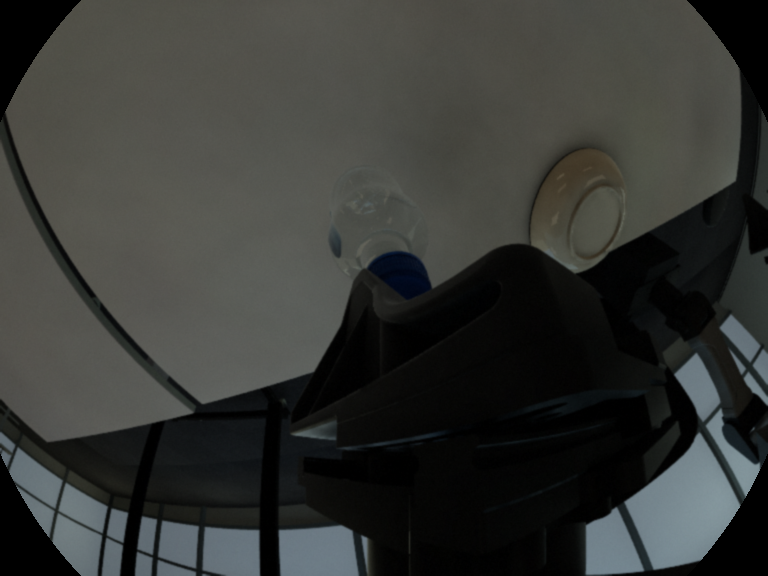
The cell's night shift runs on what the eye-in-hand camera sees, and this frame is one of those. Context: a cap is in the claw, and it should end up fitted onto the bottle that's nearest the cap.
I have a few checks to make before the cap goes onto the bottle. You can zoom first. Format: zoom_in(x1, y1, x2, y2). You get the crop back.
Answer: zoom_in(340, 220, 460, 340)
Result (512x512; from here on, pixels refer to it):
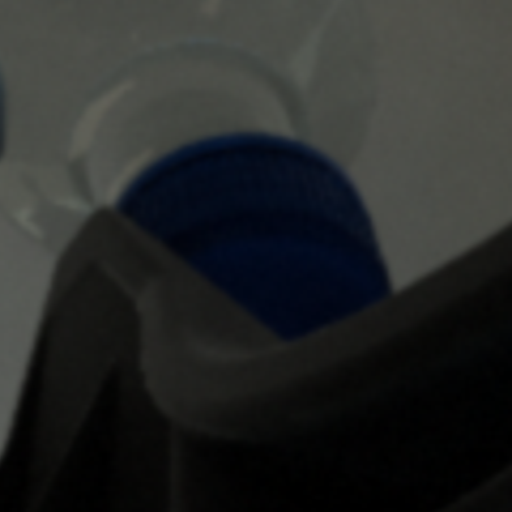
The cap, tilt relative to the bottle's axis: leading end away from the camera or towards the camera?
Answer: Towards
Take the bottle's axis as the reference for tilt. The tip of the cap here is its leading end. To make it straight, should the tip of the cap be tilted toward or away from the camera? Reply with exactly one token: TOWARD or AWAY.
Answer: AWAY
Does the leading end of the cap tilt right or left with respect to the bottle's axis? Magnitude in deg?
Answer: 4° right
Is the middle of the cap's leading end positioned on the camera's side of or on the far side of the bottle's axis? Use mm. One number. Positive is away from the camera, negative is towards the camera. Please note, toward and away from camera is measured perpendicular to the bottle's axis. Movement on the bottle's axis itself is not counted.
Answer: +3
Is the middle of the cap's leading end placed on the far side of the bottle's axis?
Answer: Yes
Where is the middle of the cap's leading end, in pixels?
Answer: x=236, y=245
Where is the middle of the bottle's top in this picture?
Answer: x=213, y=222
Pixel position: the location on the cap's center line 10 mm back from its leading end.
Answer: x=248, y=299
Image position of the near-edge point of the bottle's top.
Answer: x=180, y=128
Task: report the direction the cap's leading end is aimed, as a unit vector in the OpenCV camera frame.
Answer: [-0.11, -0.64, 0.76]
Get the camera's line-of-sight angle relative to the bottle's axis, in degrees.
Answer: 33
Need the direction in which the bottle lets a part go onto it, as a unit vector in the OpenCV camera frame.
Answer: [-0.15, -0.56, 0.82]
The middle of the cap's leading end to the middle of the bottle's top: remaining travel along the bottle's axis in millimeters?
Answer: 2 mm
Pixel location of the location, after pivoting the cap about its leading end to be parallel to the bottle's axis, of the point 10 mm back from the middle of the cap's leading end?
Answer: x=253, y=292
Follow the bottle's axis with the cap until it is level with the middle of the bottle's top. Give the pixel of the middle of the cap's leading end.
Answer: x=233, y=237
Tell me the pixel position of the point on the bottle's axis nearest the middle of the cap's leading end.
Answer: x=215, y=229
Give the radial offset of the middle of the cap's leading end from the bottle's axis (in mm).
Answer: 3
